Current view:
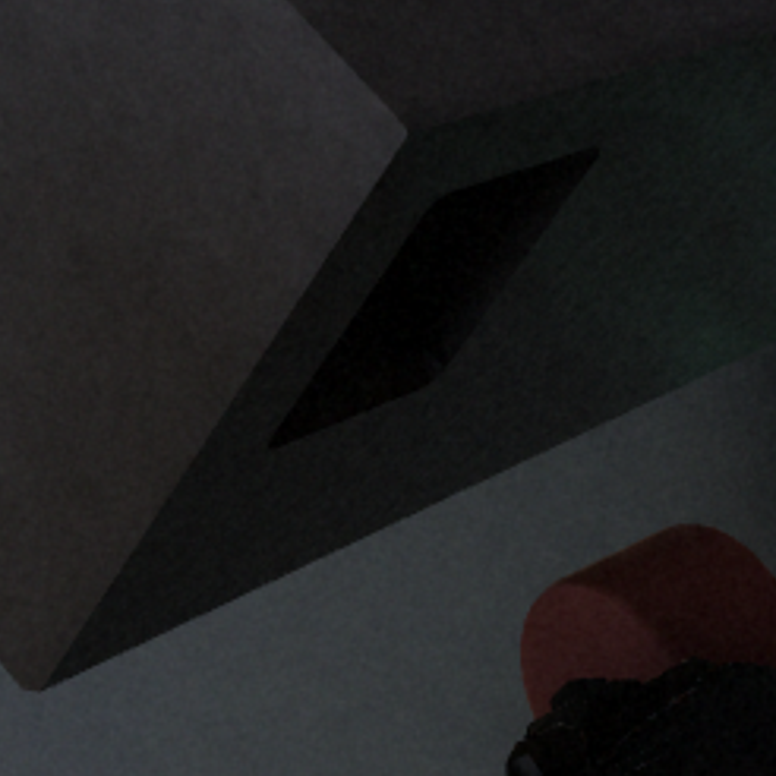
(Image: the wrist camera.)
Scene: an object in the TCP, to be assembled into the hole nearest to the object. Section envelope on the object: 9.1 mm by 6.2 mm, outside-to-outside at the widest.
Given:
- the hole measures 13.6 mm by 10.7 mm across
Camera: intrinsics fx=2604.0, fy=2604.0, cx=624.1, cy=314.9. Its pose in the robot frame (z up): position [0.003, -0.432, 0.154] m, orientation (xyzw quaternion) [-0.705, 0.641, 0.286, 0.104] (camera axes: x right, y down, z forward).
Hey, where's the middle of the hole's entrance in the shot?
(435, 297)

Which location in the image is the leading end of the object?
(589, 574)

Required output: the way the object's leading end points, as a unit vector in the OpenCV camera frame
[-0.60, -0.72, 0.35]

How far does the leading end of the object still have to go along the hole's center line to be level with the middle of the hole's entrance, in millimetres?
11.5 mm

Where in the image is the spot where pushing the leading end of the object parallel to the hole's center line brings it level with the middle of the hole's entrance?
(382, 345)

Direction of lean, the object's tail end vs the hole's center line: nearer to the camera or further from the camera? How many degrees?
6° nearer

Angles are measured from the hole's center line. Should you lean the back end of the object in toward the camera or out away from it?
away

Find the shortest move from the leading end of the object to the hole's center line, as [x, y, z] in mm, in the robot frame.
[1.7, -1.2, -1.6]

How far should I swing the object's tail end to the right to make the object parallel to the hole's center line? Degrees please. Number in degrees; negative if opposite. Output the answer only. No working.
4

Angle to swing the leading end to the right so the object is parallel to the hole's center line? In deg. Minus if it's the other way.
-4

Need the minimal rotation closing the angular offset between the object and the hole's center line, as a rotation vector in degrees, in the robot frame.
[6, -4, 0]

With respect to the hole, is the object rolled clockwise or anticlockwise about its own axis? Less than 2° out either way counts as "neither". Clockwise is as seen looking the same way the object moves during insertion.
anticlockwise
